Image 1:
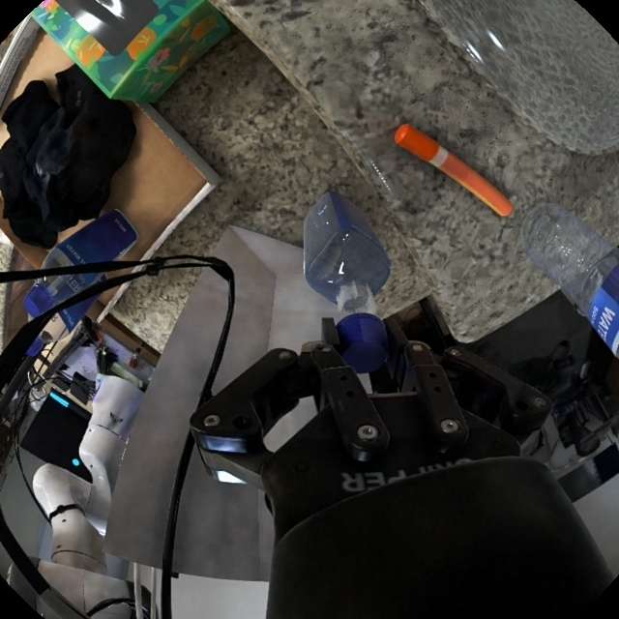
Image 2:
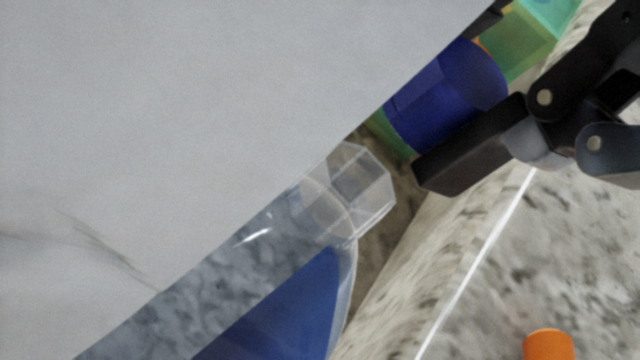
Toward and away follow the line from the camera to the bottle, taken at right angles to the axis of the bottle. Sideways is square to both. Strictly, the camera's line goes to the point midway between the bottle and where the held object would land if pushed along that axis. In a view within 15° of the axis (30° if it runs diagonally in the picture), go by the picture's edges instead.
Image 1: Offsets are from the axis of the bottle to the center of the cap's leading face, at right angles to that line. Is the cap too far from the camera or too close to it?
Too close to the camera, by 4.7 mm.
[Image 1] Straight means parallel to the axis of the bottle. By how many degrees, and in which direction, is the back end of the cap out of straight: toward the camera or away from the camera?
3°, toward the camera
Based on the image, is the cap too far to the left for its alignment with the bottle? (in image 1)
Yes
